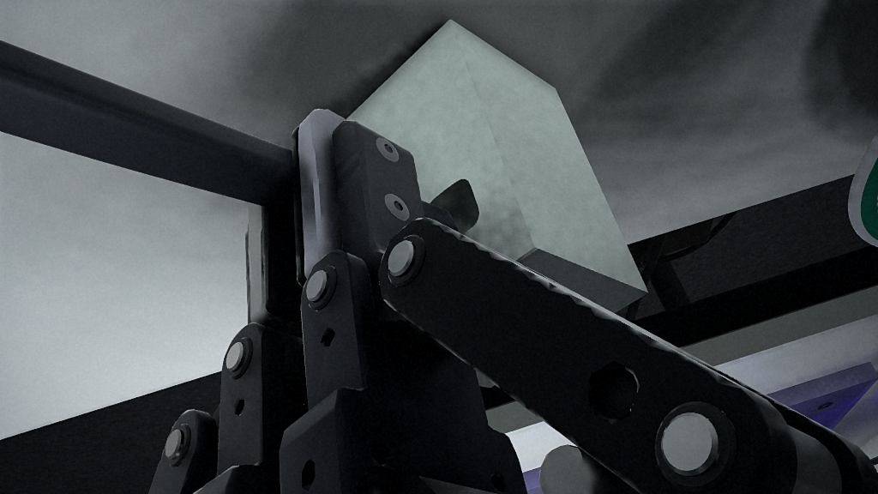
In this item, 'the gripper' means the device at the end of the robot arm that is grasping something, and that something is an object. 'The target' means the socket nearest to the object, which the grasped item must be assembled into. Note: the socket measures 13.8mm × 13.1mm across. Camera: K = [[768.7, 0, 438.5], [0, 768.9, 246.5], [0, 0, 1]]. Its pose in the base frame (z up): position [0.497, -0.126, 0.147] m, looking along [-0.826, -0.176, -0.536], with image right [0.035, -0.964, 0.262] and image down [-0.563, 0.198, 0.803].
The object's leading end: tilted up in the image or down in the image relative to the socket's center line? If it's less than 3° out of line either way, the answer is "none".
none
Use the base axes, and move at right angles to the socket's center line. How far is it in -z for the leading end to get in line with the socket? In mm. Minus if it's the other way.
4
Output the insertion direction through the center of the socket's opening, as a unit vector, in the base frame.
[-0.68, -0.73, 0.00]
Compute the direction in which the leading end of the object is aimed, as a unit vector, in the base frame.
[-0.67, -0.74, -0.02]
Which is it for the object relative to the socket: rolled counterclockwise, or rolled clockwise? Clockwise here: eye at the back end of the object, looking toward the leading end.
Counterclockwise
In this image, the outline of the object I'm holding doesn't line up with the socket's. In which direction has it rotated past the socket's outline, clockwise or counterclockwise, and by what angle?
Counterclockwise, 9°.
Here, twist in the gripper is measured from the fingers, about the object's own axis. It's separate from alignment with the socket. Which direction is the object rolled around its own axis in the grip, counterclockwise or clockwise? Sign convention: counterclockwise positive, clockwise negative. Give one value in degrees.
8
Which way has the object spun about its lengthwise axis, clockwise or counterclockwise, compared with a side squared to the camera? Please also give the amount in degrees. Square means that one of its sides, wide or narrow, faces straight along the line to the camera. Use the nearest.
Clockwise, 34°
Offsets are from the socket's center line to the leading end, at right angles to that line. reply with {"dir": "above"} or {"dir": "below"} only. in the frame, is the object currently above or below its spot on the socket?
{"dir": "below"}
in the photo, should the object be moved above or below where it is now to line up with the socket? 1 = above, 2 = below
1
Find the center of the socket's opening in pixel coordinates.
[452, 212]
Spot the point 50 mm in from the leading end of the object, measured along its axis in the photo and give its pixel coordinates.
[247, 169]
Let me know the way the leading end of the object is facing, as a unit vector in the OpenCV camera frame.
[0.69, 0.21, 0.69]
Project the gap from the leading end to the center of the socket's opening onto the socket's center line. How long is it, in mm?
1 mm
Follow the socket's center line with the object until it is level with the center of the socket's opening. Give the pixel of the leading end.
[445, 234]
